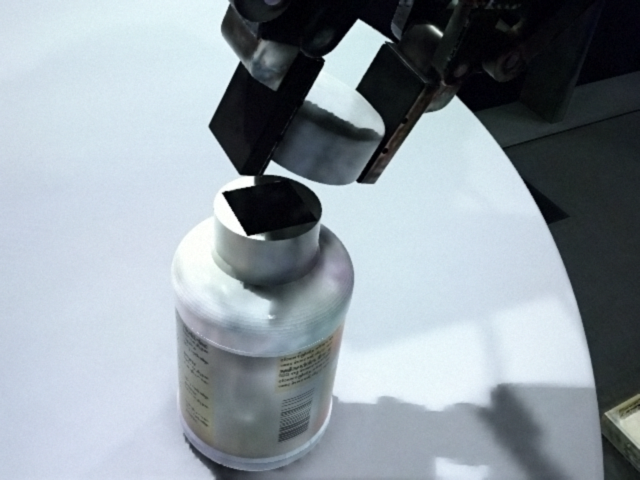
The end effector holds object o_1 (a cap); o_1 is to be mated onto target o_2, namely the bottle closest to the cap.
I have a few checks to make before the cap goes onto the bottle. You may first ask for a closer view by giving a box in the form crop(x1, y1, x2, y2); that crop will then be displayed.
crop(120, 10, 410, 300)
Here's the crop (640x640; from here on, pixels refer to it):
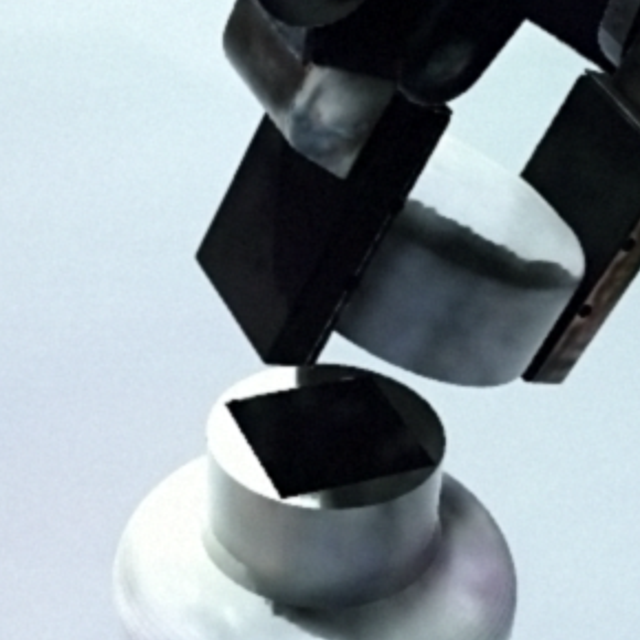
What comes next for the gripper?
Swing the cap's top 21° left and 4° towards the camera, pivoting on its bottom. Shift the cap 7.8 mm left and 15.4 mm towards the camera. Then guide it straight on.
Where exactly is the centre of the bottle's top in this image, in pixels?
(327, 431)
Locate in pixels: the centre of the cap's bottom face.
(399, 290)
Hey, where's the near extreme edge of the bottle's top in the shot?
(318, 509)
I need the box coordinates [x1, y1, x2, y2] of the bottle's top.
[207, 363, 446, 508]
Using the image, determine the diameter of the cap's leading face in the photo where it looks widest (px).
298
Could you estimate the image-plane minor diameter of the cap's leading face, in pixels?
128
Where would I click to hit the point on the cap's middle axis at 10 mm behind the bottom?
(434, 228)
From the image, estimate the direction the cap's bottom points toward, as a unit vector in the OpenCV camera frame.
[-0.46, 0.72, 0.52]
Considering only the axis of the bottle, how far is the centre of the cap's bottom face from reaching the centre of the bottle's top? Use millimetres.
12.6 mm
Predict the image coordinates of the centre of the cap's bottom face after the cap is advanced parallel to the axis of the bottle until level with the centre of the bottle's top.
(391, 368)
